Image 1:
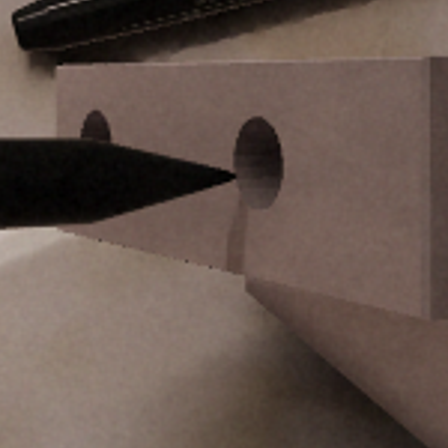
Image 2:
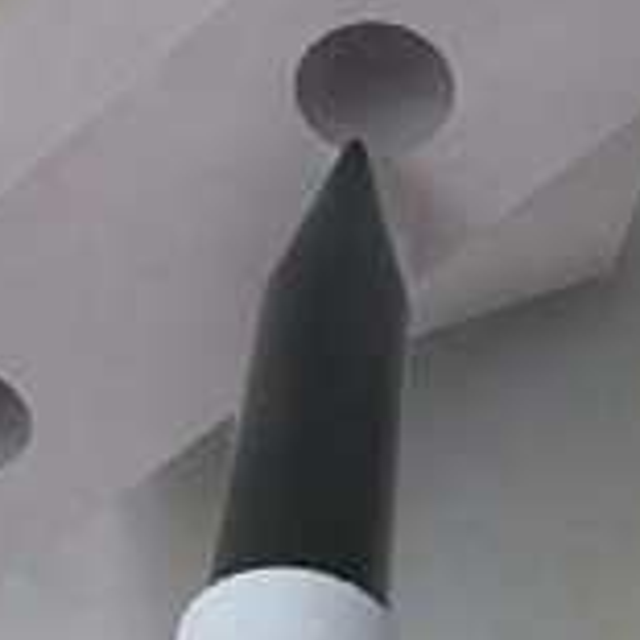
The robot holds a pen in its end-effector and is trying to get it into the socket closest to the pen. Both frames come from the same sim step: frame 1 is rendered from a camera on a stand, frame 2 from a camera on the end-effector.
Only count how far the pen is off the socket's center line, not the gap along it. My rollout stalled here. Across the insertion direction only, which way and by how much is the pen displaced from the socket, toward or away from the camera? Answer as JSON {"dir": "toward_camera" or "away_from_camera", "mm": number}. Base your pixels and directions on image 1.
{"dir": "away_from_camera", "mm": 3}
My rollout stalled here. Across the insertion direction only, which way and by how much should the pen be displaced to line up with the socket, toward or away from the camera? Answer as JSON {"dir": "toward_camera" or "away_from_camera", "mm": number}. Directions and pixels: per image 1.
{"dir": "toward_camera", "mm": 3}
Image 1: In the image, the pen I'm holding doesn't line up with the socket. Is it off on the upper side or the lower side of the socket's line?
lower
